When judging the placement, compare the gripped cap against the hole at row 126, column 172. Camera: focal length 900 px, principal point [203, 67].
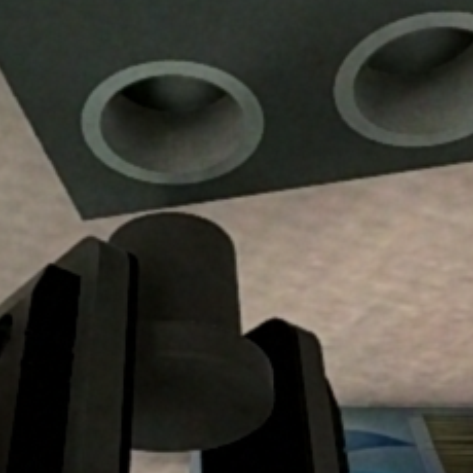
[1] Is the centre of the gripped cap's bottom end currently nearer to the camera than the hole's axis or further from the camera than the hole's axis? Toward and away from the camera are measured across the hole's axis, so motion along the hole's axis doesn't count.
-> Further
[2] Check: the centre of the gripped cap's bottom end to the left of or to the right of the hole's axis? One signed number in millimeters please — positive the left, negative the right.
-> 0.0
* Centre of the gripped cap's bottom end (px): [170, 247]
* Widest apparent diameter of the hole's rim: 146 px
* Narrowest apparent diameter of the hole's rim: 98 px
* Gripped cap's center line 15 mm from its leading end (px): [169, 329]
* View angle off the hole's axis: 48°
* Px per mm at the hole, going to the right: 6.2
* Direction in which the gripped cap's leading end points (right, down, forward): [-0.01, -0.69, 0.72]
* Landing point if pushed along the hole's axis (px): [171, 187]
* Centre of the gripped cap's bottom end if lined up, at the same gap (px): [171, 187]
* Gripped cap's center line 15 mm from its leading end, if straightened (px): [168, 329]
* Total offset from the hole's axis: 15.5 mm
